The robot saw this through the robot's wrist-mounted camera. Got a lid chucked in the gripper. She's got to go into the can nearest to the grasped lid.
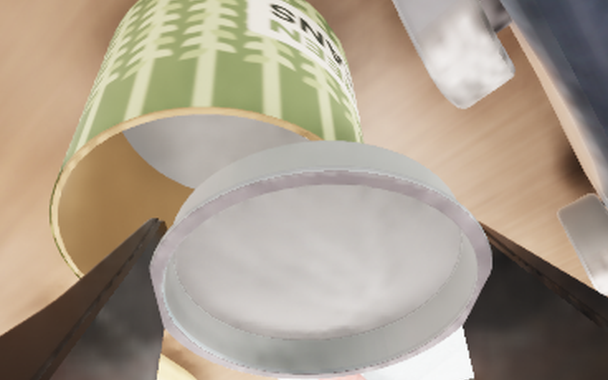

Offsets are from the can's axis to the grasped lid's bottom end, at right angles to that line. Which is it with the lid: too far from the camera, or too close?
Too far from the camera, 2.7 mm.
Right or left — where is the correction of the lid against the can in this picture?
Left
